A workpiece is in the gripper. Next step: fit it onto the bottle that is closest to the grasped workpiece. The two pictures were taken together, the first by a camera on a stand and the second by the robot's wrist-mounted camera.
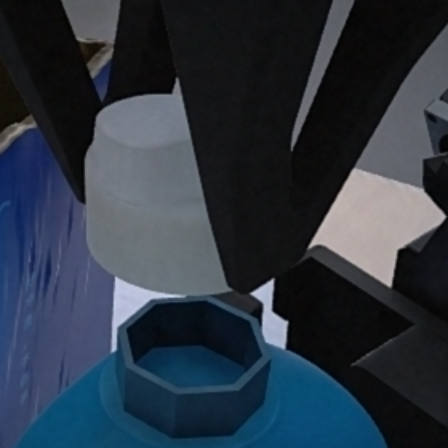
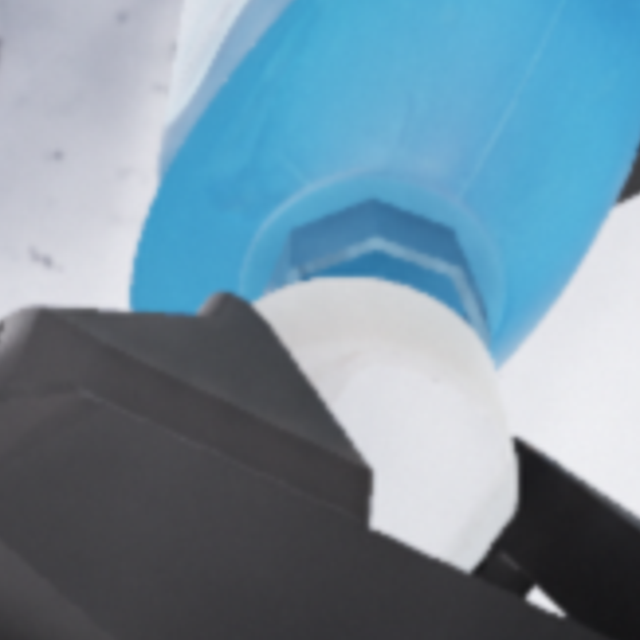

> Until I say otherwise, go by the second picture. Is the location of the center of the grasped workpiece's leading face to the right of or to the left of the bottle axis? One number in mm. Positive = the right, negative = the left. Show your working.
Leading end at [347, 414], bottle at [376, 343]
Gap along the axis ≈ 19.9 mm
Pushed straight on, it lands at [342, 324]
Its miss has a component of 31.9 px to the left
Scale that way ≈ 8.85 px/mm
Offset = 31.9 / 8.85 = 3.6 mm
Final answer: -3.6
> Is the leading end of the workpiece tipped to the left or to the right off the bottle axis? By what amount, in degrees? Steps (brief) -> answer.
Leading end at [347, 414]
10 mm back along its center line: [348, 467]
If it were straight, that would be at [349, 468]
The difference has a component of 1.3 px to the left
At about 10.43 px/mm, that's 1.3 / 10.43 = 0.1 mm
Its rear end leans asin(0.1 / 10) = 1° that way, so its leading end points to the right
Final answer: 1° right
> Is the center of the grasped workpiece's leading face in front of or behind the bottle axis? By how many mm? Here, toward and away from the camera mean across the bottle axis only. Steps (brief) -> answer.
The second picture: leading end at [347, 414], bottle at [376, 343]
The first picture: leading end at [183, 235], bottle at [193, 342]
Let g be the gap along the axis, d the offset away from the second picture's camera, and s the offset to the right in the second picture
s ≈ -3.6 mm
In the second picture it looks 7.0 mm out along the axis: 0.48 g + 0.88 d + 0.02 s = 7.0
In the first picture it looks 17.0 mm out along the axis: 0.76 g - 0.65 d - 0.05 s = 17.0
Solving: g = 19.8 mm, d = -2.8 mm
Final answer: 2.8 mm in front
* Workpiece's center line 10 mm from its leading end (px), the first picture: [187, 183]
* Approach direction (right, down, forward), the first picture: [0.01, 0.78, 0.62]
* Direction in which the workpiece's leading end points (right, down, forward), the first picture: [0.02, 0.79, 0.61]
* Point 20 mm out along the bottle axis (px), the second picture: [383, 436]
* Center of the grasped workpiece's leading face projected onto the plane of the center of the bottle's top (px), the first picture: [175, 328]
